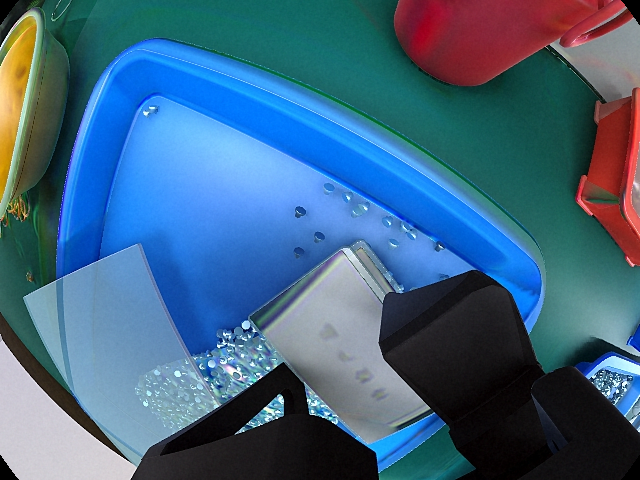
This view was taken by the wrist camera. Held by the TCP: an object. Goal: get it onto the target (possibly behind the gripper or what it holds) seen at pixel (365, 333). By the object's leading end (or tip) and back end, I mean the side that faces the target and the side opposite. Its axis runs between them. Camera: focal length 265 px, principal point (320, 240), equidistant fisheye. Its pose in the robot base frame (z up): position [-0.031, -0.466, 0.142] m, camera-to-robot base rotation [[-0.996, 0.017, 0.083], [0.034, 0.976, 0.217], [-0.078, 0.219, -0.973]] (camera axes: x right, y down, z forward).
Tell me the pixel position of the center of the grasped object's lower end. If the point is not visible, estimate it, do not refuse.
(360, 365)

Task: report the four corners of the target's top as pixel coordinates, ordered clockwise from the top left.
(269, 305), (362, 236), (447, 352), (364, 400)

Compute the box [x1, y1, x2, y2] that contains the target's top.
[269, 236, 447, 400]

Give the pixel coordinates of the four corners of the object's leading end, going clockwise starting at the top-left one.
(247, 315), (347, 241), (459, 395), (366, 443)

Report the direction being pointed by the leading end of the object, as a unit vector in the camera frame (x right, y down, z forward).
[0.15, -0.11, 0.98]

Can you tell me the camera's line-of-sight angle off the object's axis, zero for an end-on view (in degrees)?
33°

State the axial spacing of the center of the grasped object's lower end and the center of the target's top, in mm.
31 mm

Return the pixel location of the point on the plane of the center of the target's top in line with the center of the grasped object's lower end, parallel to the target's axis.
(357, 330)

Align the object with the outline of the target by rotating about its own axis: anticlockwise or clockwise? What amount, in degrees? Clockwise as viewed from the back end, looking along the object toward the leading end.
0°

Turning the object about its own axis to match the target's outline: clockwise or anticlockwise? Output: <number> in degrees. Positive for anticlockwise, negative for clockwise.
0

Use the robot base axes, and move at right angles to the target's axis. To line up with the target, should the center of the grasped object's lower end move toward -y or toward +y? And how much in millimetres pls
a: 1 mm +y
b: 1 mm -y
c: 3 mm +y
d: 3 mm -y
c

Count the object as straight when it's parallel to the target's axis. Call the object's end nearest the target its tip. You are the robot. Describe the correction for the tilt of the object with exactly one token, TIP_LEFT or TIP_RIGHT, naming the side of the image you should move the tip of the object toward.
TIP_LEFT

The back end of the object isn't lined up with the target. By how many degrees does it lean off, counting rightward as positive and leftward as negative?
-3°

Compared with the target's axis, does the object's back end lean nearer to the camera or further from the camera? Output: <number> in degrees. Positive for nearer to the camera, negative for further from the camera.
7

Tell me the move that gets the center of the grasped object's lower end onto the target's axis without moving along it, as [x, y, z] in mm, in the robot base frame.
[-4.5, 2.5, 0.0]

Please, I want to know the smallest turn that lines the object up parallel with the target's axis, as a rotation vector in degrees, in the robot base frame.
[-7, -4, 0]

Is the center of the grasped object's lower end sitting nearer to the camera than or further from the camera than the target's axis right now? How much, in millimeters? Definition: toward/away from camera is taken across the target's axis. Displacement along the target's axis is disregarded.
Nearer, 3 mm

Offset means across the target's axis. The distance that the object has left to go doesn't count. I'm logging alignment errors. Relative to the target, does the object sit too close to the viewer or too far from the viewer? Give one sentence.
It sits too close to the viewer.

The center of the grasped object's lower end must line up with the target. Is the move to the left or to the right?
Right

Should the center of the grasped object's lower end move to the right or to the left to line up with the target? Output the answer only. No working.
Right

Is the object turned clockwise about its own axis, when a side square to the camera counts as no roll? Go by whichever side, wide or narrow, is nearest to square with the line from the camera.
No
